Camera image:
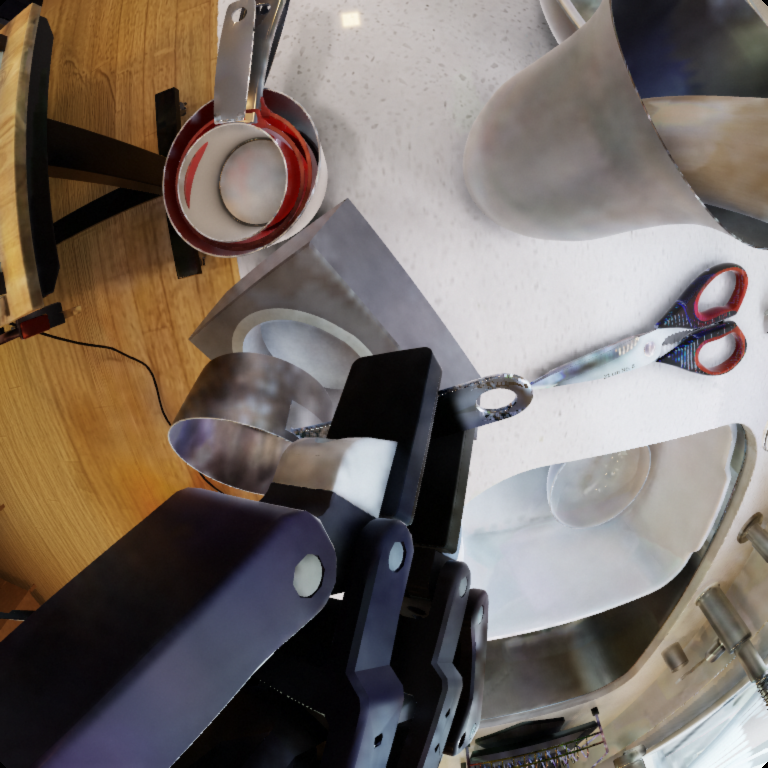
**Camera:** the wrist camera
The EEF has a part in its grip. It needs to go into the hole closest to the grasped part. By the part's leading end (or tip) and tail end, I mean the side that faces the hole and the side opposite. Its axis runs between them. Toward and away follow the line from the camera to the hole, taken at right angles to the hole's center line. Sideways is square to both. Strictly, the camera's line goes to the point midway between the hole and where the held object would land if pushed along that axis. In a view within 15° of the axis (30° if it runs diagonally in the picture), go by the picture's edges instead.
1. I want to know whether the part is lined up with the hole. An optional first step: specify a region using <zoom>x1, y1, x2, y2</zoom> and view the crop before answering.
<zoom>150, 210, 480, 540</zoom>
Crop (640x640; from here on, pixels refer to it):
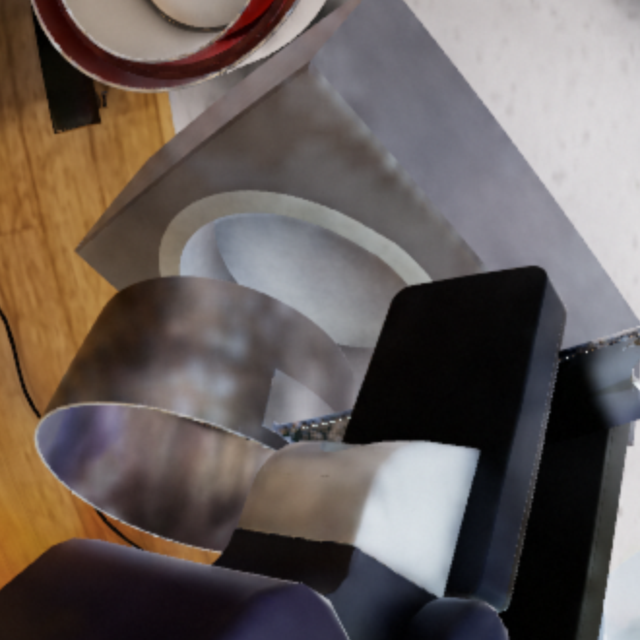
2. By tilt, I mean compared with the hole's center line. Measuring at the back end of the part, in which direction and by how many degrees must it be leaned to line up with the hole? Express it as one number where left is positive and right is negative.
+9°
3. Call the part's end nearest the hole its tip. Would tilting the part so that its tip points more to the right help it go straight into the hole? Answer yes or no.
yes
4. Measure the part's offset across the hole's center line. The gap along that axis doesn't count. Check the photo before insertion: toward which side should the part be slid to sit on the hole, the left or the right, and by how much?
The right, 9.3 mm
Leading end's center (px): (224, 364)
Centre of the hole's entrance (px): (301, 318)
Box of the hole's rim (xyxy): [180, 213, 430, 401]
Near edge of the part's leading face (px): (258, 286)
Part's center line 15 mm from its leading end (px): (203, 432)
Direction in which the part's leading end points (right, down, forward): [0.07, -0.78, 0.62]
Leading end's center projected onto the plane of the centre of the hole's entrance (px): (259, 299)
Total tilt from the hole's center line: 9 degrees
